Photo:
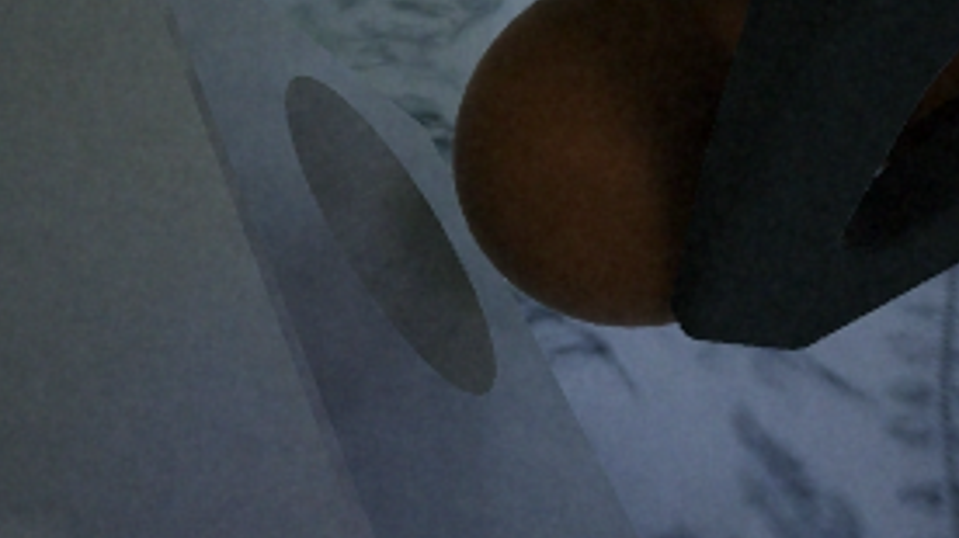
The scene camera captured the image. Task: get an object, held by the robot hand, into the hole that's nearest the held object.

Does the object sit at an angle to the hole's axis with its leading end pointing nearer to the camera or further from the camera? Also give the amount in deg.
nearer, 1.8°

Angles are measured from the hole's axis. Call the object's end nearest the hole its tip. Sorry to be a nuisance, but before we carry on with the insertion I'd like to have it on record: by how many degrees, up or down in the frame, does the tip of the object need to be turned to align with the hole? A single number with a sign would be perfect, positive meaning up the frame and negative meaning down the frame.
-2.7°

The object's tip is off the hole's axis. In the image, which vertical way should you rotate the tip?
Down

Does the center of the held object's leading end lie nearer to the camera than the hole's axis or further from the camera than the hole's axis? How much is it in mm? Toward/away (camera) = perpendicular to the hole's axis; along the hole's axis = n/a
further, 3.9 mm
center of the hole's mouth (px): (396, 227)
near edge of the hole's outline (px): (343, 253)
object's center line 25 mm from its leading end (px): (687, 115)
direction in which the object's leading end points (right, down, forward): [-0.86, 0.50, 0.08]
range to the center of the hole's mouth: 9.6 cm
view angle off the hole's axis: 75.0°
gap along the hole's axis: 5.6 mm
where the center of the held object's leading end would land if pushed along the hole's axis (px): (430, 263)
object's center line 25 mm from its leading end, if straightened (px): (681, 105)
